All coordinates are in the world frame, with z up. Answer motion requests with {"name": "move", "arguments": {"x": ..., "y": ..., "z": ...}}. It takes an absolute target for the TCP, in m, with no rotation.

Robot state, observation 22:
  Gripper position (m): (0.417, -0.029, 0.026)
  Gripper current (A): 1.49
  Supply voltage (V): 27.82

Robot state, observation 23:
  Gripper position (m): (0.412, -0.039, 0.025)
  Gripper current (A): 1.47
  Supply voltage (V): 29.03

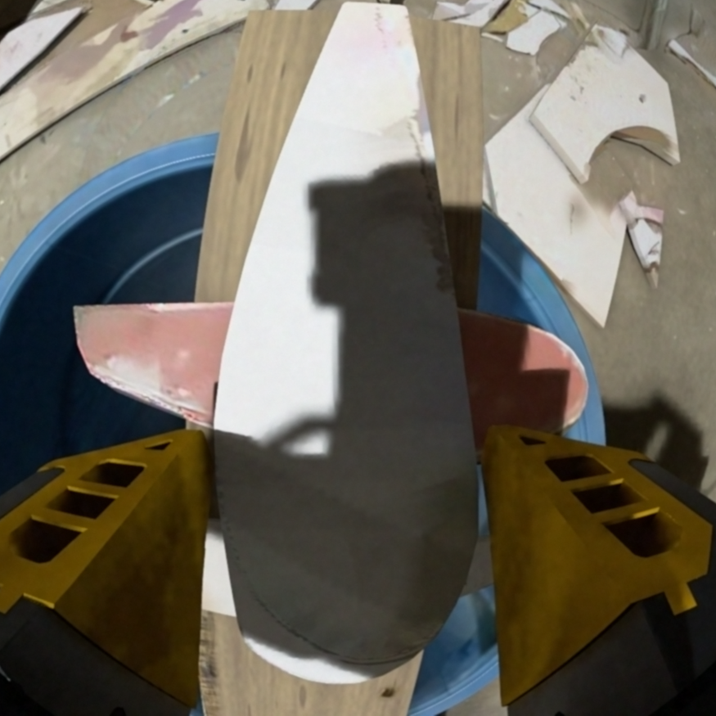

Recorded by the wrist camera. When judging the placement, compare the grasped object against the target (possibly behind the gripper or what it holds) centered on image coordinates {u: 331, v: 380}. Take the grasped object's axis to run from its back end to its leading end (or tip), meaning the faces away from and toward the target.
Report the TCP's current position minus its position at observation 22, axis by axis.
(-0.005, -0.010, -0.001)

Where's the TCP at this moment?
(0.412, -0.039, 0.025)

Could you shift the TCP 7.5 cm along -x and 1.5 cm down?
{"name": "move", "arguments": {"x": 0.337, "y": -0.039, "z": 0.010}}
